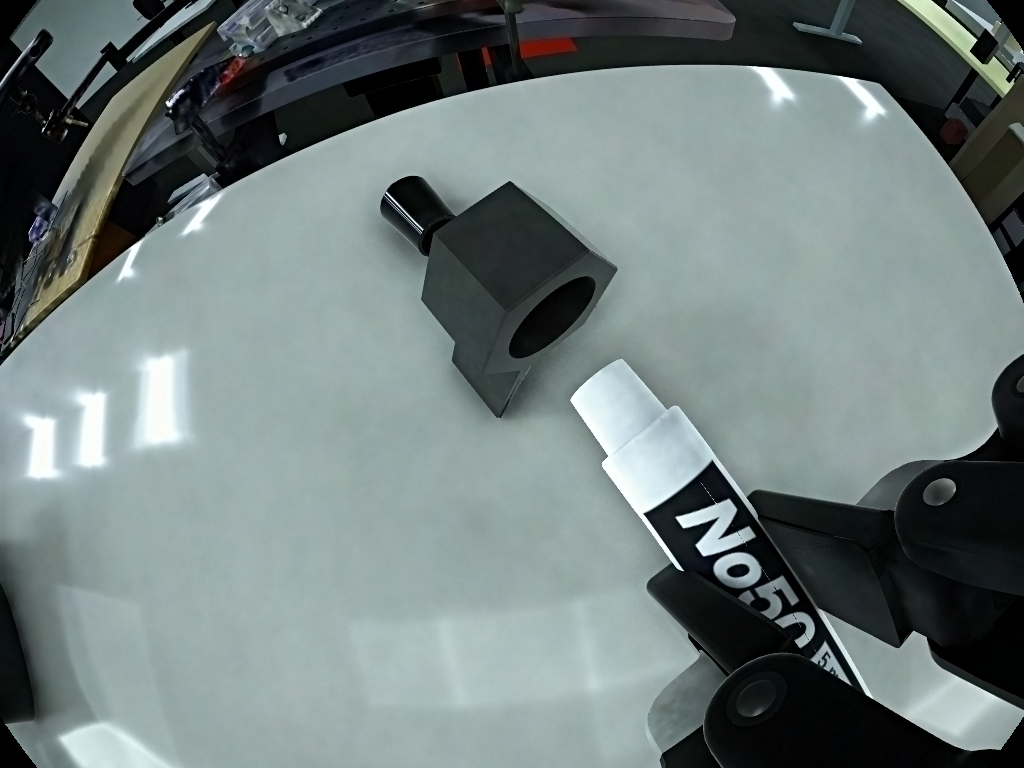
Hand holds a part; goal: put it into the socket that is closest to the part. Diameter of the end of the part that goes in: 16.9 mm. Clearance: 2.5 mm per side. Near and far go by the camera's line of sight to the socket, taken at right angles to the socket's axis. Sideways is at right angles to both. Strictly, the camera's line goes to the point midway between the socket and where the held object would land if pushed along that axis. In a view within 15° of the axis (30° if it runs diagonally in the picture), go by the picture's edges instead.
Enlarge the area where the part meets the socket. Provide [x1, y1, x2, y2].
[310, 190, 800, 680]
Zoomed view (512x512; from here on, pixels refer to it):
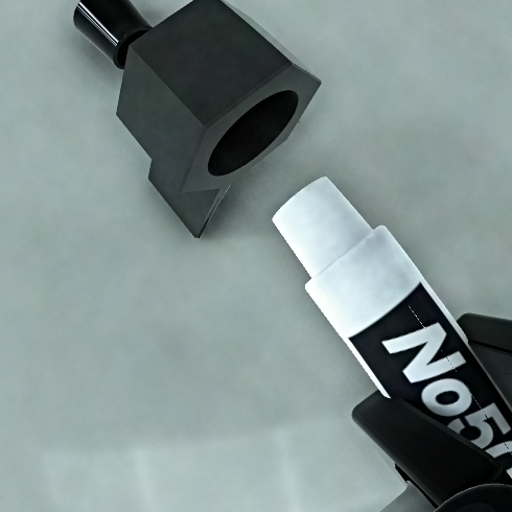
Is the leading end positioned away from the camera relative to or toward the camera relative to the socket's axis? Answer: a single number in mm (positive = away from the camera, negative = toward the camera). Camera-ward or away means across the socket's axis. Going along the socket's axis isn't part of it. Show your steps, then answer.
Leading end at (300, 199), socket at (254, 134)
Gap along the axis ≈ 14.9 mm
Pushed straight in, it lands at (244, 138)
Its miss has a component of 4.0 px toward the camera
Scale that way ≈ 1.86 px/mm
Offset = 4.0 / 1.86 = 2.2 mm
So: -2.2
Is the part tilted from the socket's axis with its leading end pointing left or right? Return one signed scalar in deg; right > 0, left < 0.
3
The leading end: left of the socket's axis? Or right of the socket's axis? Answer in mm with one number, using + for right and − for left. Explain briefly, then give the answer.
Leading end at (300, 199), socket at (254, 134)
Gap along the axis ≈ 14.9 mm
Pushed straight in, it lands at (244, 138)
Its miss has a component of 9.8 px left
Scale that way ≈ 5.46 px/mm
Offset = 9.8 / 5.46 = 1.8 mm
So: -1.8
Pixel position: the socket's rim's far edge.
(266, 148)
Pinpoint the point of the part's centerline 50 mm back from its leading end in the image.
(466, 426)
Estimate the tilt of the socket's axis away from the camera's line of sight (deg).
70°
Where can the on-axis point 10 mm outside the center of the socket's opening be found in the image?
(290, 173)
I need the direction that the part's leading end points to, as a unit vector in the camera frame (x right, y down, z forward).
[-0.56, -0.77, 0.30]
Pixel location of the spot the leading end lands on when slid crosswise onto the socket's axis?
(309, 194)
